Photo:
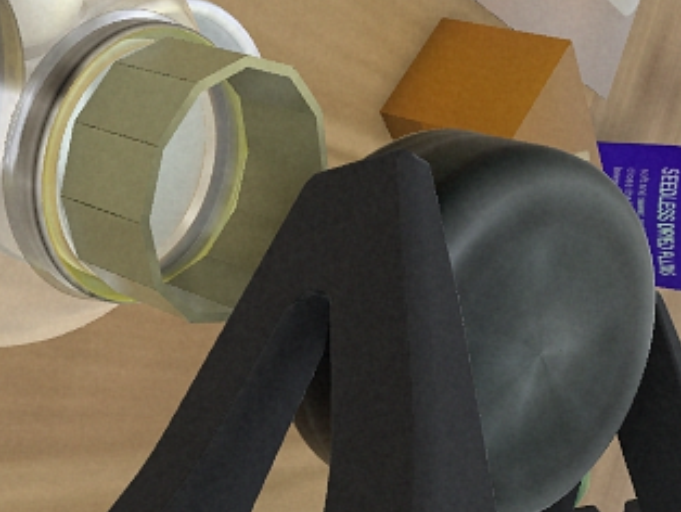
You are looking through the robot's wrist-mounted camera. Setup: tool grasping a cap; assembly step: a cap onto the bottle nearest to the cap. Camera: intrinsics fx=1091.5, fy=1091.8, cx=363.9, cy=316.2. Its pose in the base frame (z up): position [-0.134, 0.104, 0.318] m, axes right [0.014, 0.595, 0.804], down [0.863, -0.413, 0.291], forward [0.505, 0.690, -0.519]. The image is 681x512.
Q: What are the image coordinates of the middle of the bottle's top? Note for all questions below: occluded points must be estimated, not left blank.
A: [243, 194]
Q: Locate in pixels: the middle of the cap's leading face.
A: [426, 311]
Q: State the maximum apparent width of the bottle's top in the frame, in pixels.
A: 274 px
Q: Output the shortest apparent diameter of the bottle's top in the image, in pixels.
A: 175 px
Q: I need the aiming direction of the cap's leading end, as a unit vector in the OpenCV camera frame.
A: [-0.60, -0.24, 0.76]
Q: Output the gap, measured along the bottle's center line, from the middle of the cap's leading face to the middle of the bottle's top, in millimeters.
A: 32 mm
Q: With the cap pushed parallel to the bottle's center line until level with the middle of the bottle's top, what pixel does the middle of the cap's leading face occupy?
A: [223, 241]
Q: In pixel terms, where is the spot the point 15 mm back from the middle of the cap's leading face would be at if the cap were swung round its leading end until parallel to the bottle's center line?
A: [542, 351]
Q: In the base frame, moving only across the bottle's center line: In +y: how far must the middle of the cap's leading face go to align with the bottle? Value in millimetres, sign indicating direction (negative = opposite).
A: 4
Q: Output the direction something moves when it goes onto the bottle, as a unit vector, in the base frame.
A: [0.00, 0.00, -1.00]
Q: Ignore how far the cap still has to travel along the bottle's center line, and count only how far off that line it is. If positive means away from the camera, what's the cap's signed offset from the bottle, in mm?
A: -1 mm
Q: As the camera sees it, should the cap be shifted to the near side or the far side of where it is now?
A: the far side
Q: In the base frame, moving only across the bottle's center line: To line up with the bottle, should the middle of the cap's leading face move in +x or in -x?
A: -x
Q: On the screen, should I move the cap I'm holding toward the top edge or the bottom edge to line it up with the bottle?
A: top
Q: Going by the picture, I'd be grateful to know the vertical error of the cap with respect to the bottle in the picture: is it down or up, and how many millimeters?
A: Down, 7 mm
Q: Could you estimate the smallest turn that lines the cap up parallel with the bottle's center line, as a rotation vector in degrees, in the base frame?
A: [-16, 10, 0]
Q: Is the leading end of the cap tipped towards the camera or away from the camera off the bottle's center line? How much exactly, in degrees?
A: Away, 18 deg
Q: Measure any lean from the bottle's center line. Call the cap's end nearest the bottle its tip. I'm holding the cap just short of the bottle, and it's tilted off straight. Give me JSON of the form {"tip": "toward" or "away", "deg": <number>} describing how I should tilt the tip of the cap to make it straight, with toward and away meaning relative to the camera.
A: {"tip": "toward", "deg": 18}
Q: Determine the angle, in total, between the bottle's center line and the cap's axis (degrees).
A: 18 deg
